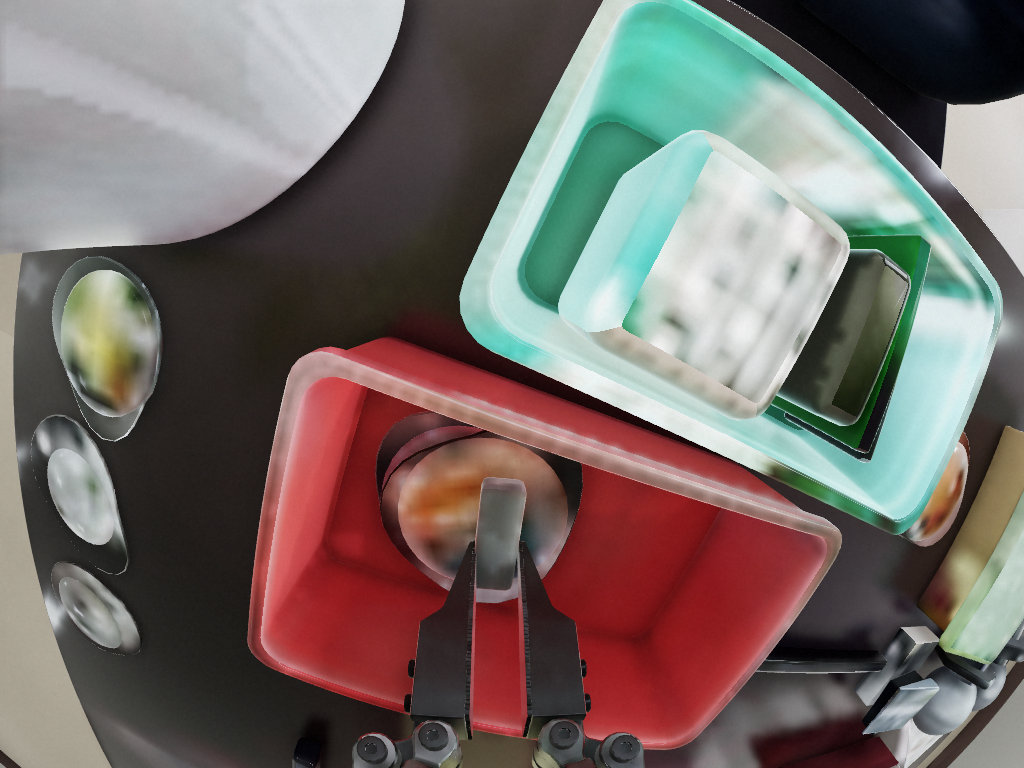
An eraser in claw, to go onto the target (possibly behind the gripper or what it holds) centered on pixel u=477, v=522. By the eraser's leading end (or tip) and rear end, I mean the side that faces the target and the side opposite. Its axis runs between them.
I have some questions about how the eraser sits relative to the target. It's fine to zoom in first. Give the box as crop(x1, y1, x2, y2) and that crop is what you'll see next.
crop(330, 370, 640, 680)
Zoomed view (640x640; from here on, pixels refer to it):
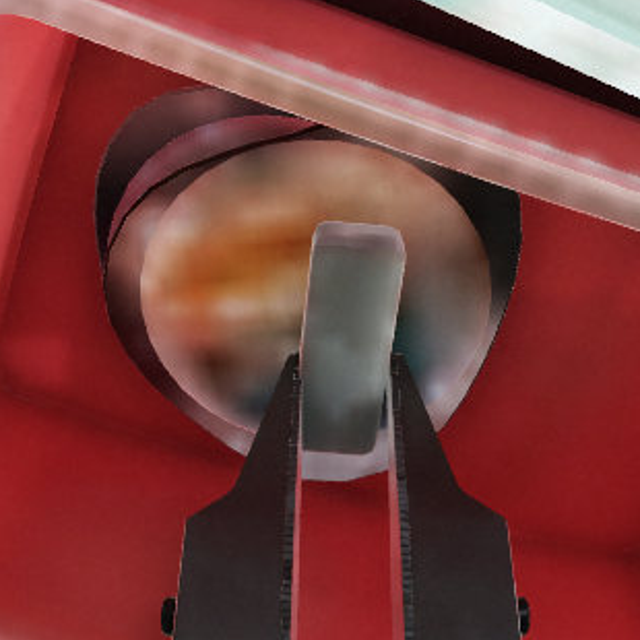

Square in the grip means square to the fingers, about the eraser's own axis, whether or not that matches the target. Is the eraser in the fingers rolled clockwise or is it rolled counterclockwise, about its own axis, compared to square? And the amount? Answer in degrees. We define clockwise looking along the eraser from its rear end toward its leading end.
clockwise, 6°

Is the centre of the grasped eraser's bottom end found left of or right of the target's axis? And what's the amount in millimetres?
right, 6.0 mm

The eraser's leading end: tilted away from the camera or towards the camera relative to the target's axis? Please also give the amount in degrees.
away, 1°

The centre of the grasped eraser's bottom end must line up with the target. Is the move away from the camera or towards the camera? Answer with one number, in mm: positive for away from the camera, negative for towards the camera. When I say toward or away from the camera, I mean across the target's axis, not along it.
0.6

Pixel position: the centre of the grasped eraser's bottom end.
(344, 328)

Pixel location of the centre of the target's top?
(304, 314)

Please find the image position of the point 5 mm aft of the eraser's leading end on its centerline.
(345, 345)

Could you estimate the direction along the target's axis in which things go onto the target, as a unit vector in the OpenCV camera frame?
[-0.05, -0.23, 0.97]

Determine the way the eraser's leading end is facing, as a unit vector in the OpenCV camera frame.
[-0.05, -0.22, 0.98]

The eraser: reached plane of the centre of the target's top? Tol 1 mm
no

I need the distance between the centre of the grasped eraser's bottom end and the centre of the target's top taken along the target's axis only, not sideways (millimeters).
5.1 mm

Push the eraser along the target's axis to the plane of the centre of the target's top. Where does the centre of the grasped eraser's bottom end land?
(344, 311)

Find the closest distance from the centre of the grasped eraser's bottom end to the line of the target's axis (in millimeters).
6.0 mm
